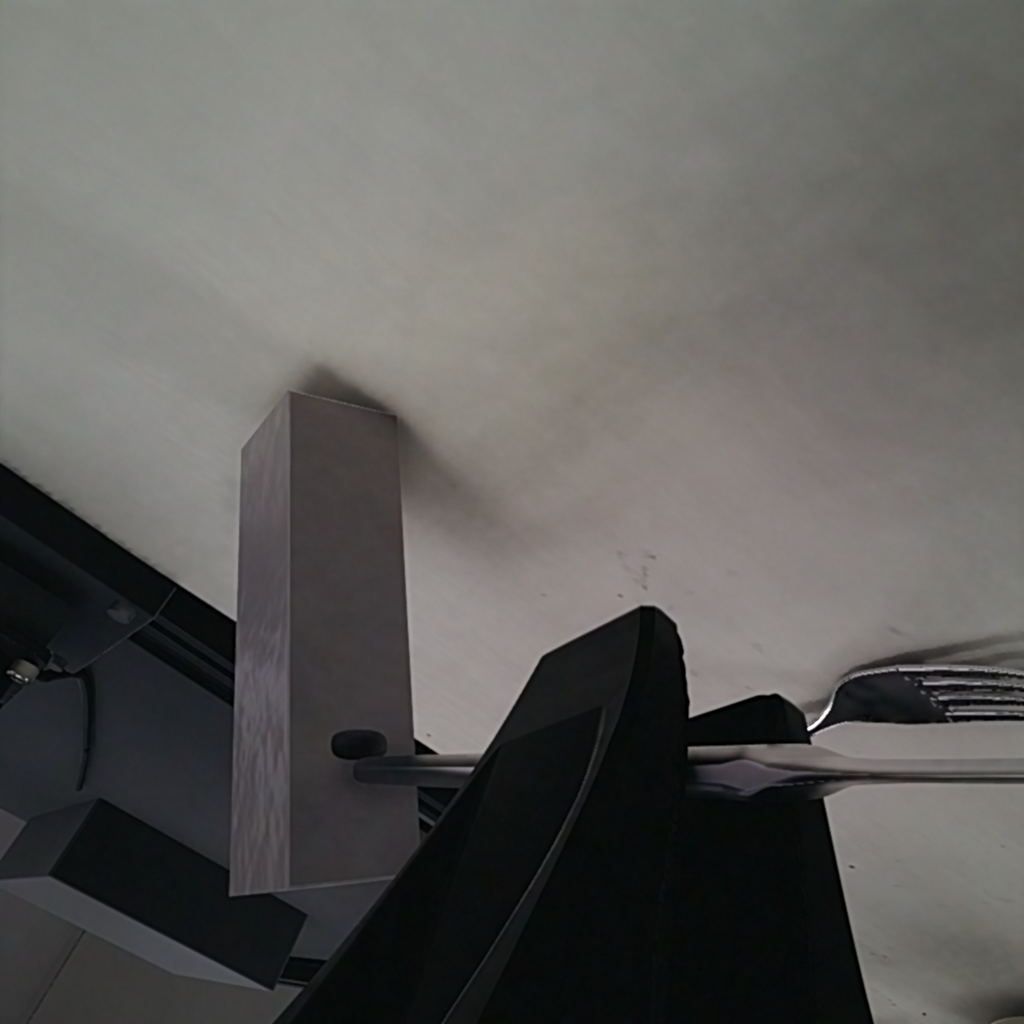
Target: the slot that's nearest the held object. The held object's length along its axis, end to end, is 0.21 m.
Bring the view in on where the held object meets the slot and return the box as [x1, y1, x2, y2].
[260, 660, 490, 890]
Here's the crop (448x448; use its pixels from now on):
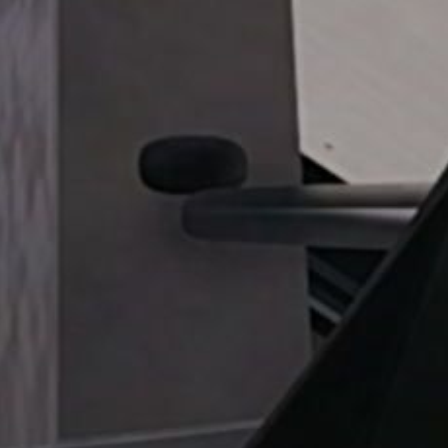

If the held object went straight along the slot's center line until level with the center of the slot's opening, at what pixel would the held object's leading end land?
x=203, y=220

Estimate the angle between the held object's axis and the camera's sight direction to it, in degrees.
19

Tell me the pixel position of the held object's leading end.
x=221, y=214

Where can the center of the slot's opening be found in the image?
x=194, y=165

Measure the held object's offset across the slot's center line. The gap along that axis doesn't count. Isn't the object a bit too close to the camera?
Yes

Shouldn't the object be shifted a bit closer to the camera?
No

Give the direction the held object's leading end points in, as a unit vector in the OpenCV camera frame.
[-0.47, 0.26, 0.84]

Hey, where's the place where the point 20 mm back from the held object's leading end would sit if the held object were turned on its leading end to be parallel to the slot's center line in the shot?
x=318, y=181

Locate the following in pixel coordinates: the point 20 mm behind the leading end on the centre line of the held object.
x=294, y=213

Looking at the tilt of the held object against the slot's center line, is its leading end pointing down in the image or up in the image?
Up

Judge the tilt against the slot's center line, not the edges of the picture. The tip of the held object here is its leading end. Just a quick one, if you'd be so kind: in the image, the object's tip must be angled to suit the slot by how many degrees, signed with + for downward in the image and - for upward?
+5°

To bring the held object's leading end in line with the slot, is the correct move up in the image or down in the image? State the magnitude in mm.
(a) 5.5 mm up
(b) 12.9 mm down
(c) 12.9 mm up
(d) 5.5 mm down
a

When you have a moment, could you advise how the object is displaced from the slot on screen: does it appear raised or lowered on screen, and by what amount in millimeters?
Lowered, 5.5 mm

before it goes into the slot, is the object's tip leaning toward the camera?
no

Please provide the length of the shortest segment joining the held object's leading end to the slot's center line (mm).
5.6
